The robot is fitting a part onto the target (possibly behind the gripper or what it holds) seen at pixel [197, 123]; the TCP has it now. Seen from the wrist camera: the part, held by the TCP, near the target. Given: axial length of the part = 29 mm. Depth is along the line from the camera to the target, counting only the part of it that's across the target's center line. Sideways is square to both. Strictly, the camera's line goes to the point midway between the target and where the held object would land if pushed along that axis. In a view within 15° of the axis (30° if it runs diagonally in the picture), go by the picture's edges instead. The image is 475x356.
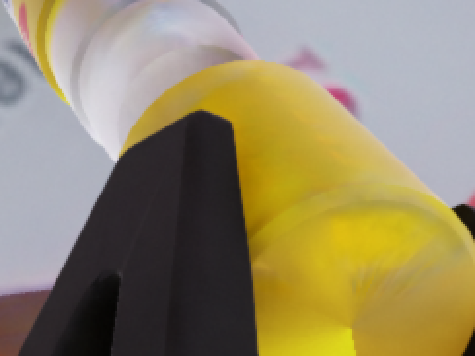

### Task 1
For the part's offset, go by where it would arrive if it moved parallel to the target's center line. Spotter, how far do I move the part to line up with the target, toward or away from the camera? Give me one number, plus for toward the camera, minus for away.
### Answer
-2.1 mm

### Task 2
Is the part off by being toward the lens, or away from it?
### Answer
Toward the lens, 2.1 mm.
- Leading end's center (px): (234, 179)
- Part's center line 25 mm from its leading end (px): (332, 303)
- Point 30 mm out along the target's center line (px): (295, 252)
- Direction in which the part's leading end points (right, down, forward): [-0.31, -0.39, 0.87]
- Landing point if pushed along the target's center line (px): (184, 113)
